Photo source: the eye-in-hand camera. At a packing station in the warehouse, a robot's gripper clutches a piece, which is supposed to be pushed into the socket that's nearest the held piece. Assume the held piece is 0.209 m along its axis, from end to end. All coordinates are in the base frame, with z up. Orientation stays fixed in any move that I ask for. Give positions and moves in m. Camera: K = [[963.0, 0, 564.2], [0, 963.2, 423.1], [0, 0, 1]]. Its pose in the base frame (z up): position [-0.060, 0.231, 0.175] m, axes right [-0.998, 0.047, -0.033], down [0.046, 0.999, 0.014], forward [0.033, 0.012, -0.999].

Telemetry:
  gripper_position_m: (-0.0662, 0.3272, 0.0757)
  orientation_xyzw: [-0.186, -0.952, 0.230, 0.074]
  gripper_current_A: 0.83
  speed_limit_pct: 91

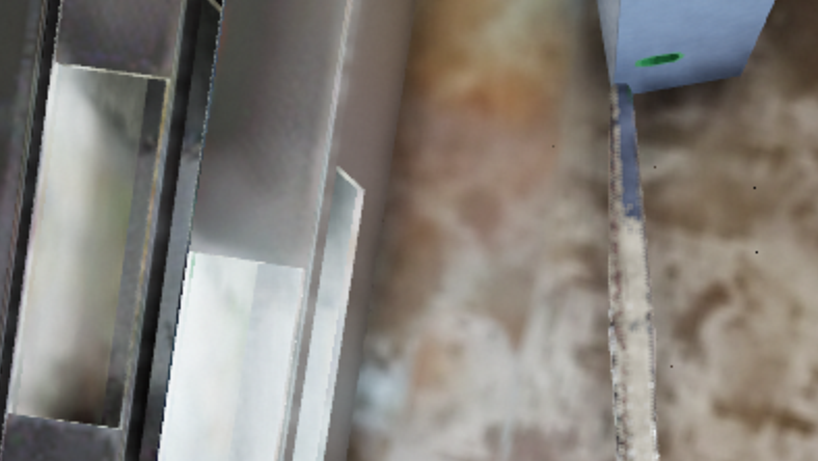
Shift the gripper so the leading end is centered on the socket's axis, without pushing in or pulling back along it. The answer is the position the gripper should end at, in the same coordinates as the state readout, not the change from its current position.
(-0.0730, 0.3264, 0.0777)
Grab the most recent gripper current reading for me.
0.83 A
